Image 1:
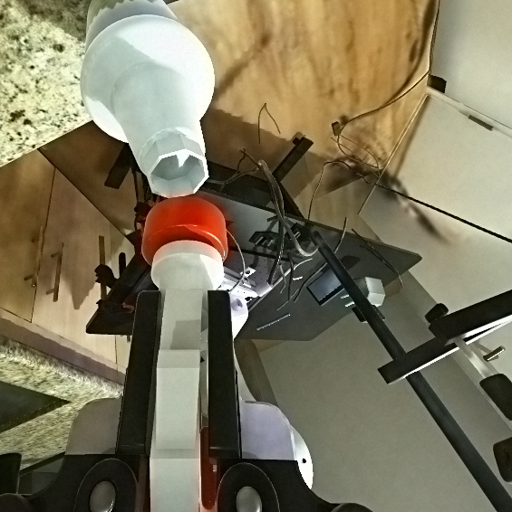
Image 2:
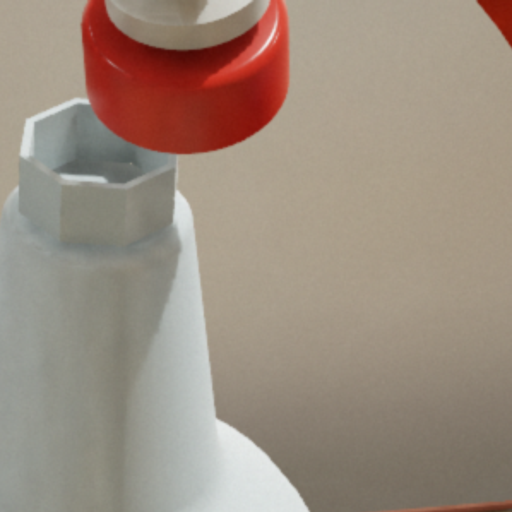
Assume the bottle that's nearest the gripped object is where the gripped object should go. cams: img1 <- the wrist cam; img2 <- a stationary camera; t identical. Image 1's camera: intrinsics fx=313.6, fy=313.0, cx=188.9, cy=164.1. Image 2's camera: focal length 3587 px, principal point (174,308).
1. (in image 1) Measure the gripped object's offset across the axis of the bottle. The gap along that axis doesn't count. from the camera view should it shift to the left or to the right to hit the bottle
to the right
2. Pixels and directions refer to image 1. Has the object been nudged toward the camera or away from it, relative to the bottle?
Away from it
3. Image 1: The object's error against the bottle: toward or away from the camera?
Away
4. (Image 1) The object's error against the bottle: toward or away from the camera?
Away
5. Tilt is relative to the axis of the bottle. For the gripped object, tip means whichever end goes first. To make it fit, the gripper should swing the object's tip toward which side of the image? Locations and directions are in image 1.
Left
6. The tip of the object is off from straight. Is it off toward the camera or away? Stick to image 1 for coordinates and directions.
away
